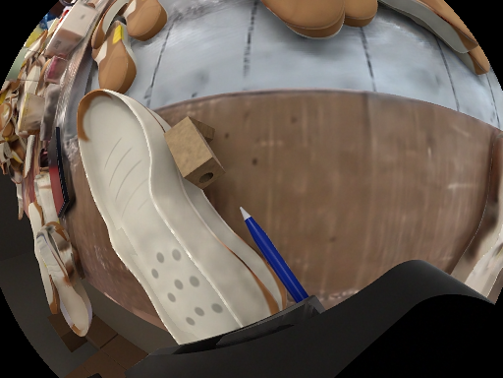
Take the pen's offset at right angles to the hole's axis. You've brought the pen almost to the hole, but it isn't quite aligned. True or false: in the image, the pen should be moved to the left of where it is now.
True
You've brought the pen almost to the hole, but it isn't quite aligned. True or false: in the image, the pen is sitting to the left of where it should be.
False
